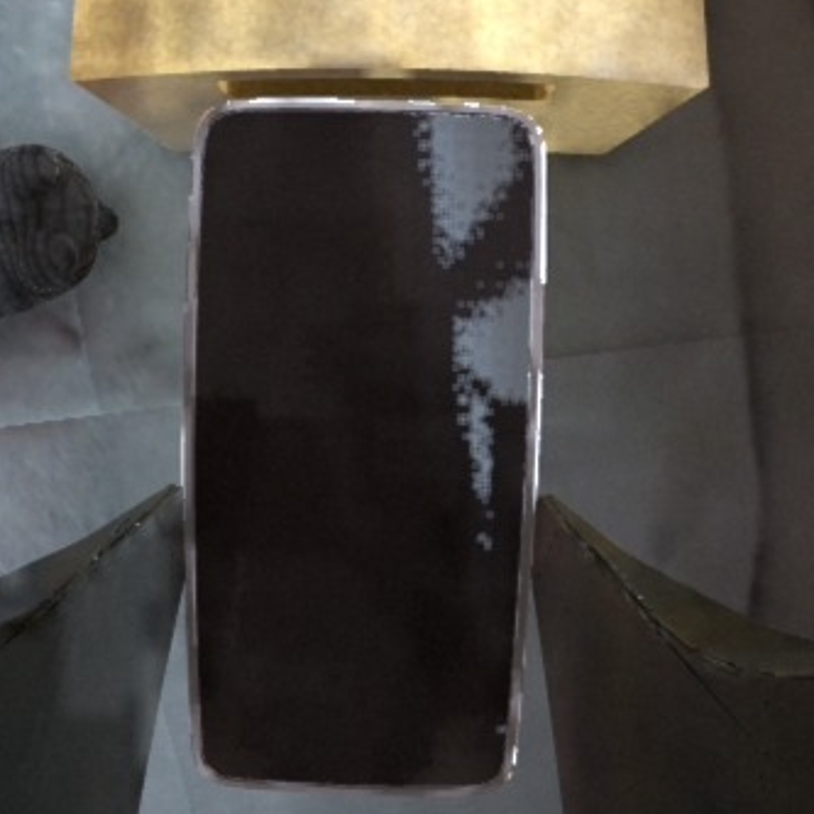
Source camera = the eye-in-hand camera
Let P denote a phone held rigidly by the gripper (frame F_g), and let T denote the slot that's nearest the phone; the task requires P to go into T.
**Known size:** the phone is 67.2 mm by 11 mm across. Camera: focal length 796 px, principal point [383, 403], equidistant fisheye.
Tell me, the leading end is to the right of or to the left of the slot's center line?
left
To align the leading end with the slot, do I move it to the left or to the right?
right
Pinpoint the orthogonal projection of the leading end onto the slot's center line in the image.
[385, 121]
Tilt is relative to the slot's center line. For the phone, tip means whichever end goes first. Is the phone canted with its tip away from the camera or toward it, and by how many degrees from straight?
Tip away from the camera, 4°
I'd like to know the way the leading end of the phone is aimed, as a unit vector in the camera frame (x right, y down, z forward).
[0.03, -1.00, -0.06]
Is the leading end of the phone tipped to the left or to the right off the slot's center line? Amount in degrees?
1 degree right
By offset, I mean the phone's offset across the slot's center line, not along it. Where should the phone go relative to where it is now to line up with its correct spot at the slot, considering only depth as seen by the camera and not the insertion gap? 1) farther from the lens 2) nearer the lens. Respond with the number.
1
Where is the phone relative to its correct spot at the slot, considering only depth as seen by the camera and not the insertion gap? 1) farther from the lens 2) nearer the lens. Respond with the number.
2
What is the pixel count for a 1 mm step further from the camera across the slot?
1.2
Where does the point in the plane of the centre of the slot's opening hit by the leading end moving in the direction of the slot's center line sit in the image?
[370, 68]
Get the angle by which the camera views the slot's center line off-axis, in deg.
75
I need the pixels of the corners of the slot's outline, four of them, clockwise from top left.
[215, 81], [557, 85], [543, 101], [228, 98]
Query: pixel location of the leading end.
[369, 106]
